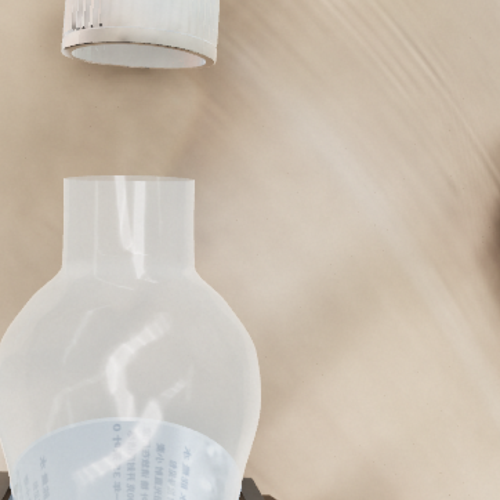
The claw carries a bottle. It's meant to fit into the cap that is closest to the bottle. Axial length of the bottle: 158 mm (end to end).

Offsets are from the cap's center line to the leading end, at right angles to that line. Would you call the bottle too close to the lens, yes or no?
Yes
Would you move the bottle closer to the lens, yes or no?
No
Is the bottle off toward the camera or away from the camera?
toward the camera
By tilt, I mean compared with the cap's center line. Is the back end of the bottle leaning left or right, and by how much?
Right, 3°
